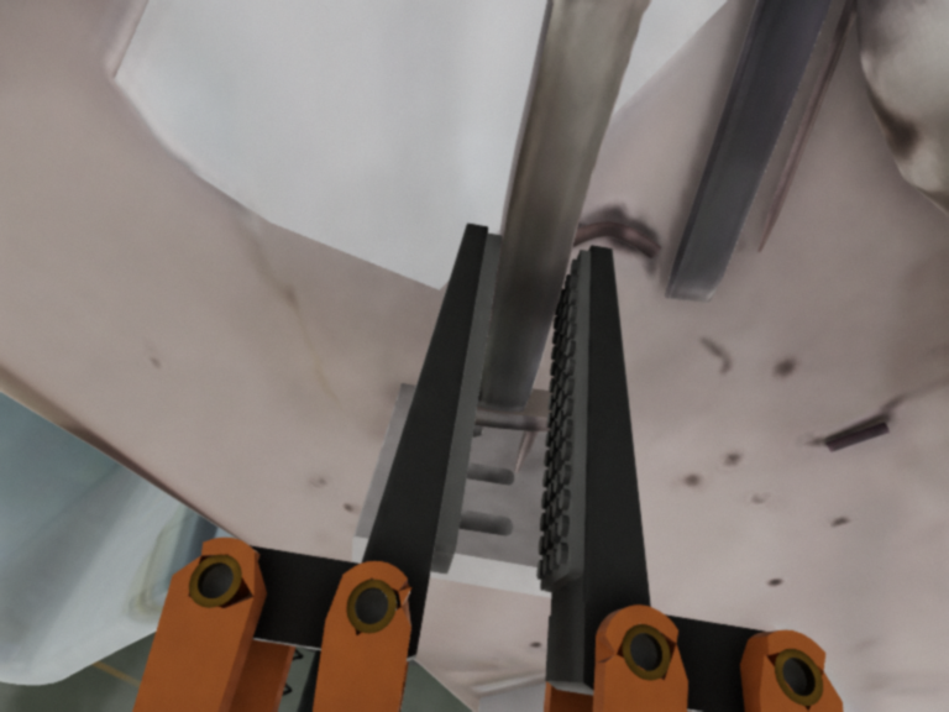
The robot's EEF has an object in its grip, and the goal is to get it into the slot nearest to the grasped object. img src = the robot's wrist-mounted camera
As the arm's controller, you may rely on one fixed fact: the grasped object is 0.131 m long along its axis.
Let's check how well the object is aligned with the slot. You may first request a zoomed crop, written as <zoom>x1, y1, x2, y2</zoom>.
<zoom>280, 200, 660, 580</zoom>
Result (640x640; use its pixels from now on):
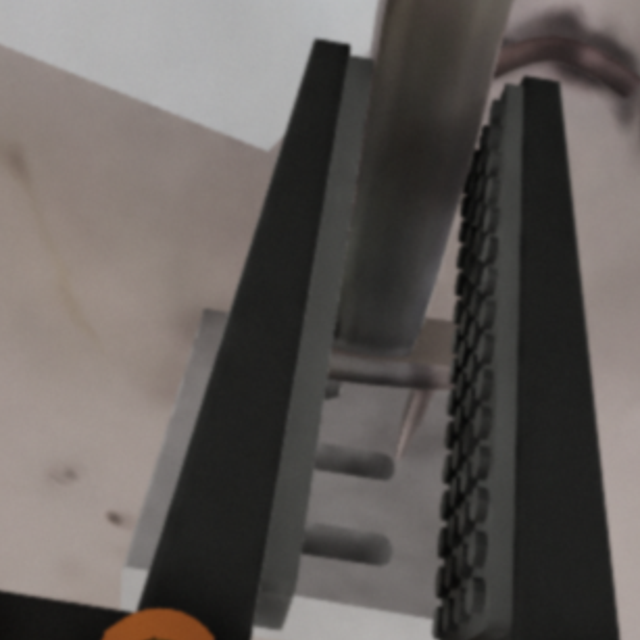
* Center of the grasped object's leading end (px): x=335, y=448
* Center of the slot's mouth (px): x=318, y=456
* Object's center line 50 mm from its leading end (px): x=379, y=257
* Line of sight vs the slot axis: 41°
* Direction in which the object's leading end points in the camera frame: [-0.13, 0.72, 0.68]
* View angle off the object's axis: 35°
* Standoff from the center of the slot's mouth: 3.1 mm
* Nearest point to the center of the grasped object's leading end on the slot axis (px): x=320, y=445
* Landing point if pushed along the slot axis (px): x=332, y=458

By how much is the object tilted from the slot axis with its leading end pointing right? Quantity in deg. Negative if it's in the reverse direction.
1

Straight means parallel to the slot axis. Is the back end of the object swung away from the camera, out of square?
No

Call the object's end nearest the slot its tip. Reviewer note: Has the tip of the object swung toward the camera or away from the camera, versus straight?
The tip has swung 6° away from the camera.
